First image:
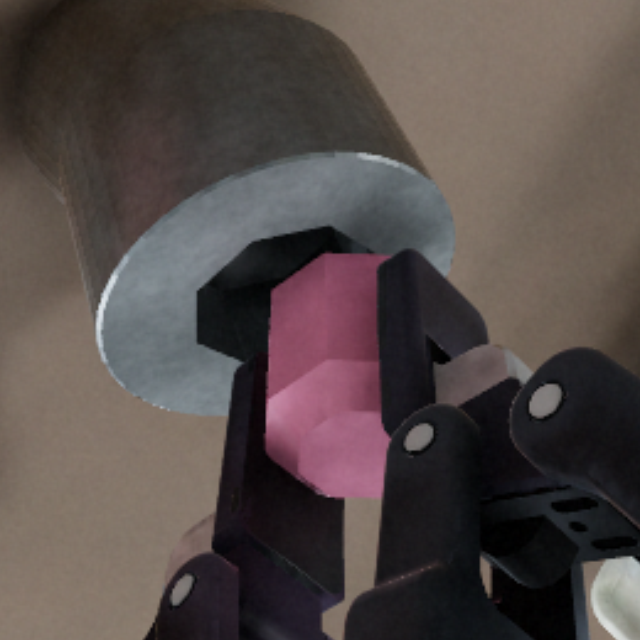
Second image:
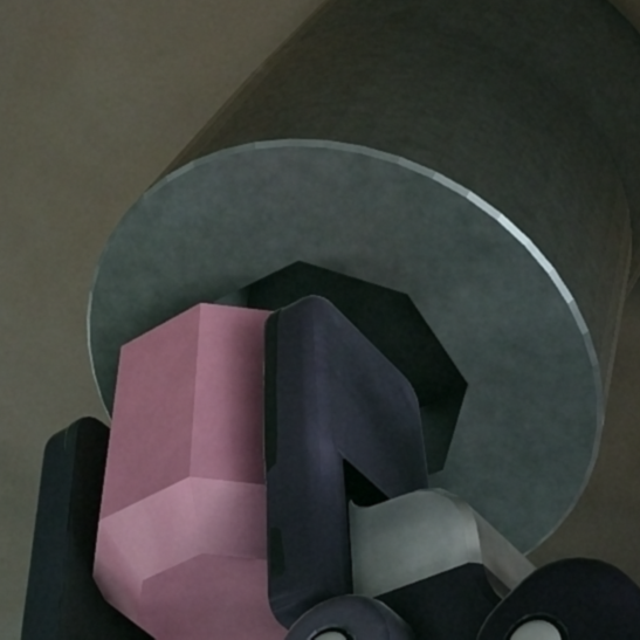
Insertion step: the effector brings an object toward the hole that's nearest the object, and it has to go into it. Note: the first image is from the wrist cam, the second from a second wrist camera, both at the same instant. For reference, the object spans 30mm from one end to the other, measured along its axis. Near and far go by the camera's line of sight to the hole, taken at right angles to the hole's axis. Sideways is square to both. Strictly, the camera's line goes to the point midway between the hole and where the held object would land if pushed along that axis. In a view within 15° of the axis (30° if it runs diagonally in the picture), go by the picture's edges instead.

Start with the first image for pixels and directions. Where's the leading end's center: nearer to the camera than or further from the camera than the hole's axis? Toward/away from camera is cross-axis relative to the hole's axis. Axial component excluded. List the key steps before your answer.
The first image: leading end at (352, 318), hole at (286, 297)
The second image: leading end at (235, 392), hole at (328, 385)
Let g be the gap along the axis, d the offset away from the first image's camera, and s the offset to the right in the first image
s ≈ 8.9 mm
In the first image it looks 7.6 mm out along the axis: 0.79 g + 0.61 d - 0.02 s = 7.6
In the second image it looks 5.7 mm out along the axis: 0.61 g - 0.69 d + 0.4 s = 5.7
Solving: g = 7.3 mm, d = 3.3 mm
Answer: Further
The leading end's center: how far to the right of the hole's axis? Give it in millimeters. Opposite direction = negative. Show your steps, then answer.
Leading end at (352, 318), hole at (286, 297)
Gap along the axis ≈ 7.3 mm
Pushed straight in, it lands at (338, 286)
Its miss has a component of 51.3 px to the right
Scale that way ≈ 5.78 px/mm
Offset = 51.3 / 5.78 = 8.9 mm
Answer: 8.9
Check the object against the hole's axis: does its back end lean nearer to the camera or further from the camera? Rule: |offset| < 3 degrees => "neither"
Nearer
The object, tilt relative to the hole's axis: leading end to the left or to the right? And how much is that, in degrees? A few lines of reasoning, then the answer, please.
Leading end at (352, 318)
30 mm back along its center line: (361, 456)
If it were straight, that would be at (422, 467)
The difference has a component of 52.0 px to the left
At about 6.78 px/mm, that's 52.0 / 6.78 = 7.7 mm
Its back end leans asin(7.7 / 30) = 15° that way, so its leading end points to the right
Answer: 15 degrees right
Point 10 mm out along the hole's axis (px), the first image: (305, 342)
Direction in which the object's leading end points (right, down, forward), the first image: [-0.05, -0.51, 0.86]
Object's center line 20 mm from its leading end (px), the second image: (230, 530)
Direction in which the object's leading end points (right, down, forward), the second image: [0.03, -0.62, 0.79]
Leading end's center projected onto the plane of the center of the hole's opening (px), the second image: (254, 360)
